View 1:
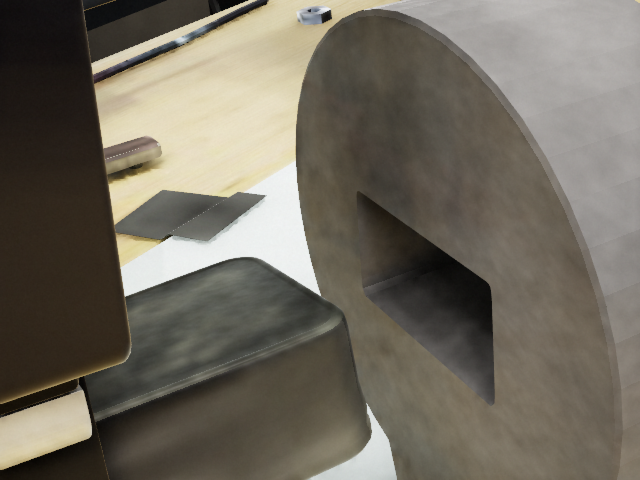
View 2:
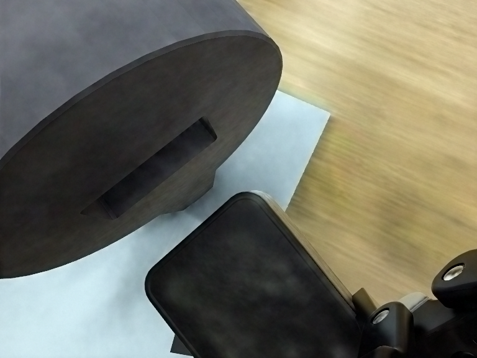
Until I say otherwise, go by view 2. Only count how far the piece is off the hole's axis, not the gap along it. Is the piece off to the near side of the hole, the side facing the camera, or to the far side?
far
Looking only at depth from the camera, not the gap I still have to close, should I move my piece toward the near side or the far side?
Toward the near side.
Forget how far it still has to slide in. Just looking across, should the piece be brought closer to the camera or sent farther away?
closer
